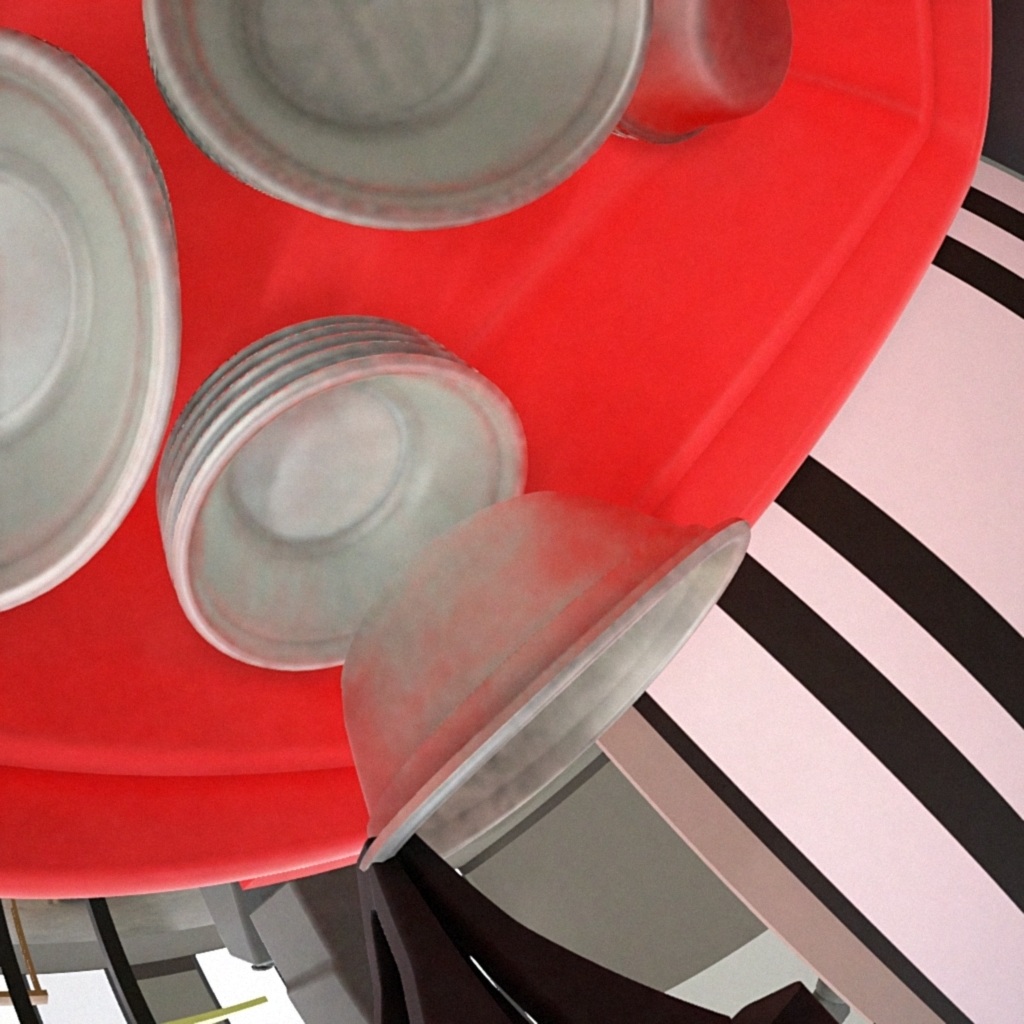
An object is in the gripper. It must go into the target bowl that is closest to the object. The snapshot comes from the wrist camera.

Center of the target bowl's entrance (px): (372, 543)
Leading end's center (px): (463, 605)
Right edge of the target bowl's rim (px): (516, 444)
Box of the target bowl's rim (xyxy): [192, 374, 518, 662]
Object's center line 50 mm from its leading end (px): (570, 716)
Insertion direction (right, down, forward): [-0.58, -0.59, 0.56]
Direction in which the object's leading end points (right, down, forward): [-0.65, -0.59, 0.48]
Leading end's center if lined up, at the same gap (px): (430, 629)
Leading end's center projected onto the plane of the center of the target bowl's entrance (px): (401, 523)
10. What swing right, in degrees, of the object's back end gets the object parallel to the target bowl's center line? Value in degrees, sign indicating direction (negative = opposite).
-4
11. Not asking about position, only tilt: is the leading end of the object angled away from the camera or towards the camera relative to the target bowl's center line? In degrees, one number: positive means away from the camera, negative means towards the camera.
-4
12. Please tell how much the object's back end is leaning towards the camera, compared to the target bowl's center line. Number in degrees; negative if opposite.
-4
